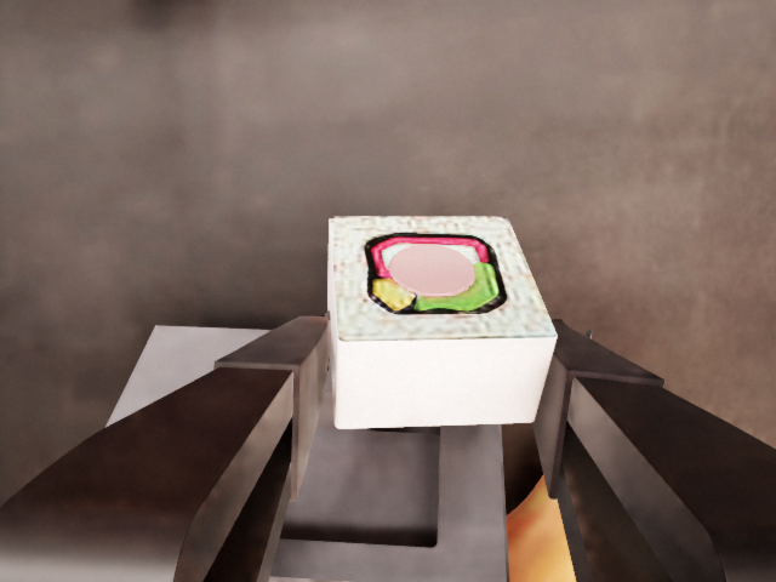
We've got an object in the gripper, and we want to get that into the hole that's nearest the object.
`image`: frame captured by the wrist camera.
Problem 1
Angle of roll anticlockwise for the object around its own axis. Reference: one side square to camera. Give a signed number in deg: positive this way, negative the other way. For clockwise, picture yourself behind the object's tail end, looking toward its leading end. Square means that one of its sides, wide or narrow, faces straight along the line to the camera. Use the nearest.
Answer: 13
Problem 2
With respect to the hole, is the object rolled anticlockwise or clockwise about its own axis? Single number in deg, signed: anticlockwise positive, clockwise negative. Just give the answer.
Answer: 10
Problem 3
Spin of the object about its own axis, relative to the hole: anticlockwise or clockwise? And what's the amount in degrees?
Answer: 10 degrees anticlockwise
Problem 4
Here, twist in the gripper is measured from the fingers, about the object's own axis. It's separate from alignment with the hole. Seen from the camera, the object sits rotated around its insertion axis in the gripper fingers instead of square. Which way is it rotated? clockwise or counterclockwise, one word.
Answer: counterclockwise
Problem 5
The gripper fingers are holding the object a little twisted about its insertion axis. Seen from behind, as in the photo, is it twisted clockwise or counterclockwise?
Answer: Counterclockwise
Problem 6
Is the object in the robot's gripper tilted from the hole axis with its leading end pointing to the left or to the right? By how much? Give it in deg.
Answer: 5 degrees left
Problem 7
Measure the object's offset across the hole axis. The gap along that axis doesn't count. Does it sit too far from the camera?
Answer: Yes.
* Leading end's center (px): x=422, y=357
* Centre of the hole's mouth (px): x=349, y=460
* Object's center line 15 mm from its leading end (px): x=429, y=298
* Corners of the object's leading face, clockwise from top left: x=327, y=299, x=492, y=297, x=535, y=425, x=334, y=432
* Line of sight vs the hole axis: 39 degrees
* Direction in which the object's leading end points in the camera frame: [-0.06, 0.79, 0.61]
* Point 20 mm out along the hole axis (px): x=344, y=396
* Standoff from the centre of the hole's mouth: 25.9 mm
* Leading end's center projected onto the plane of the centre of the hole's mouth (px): x=421, y=442
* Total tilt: 5 degrees
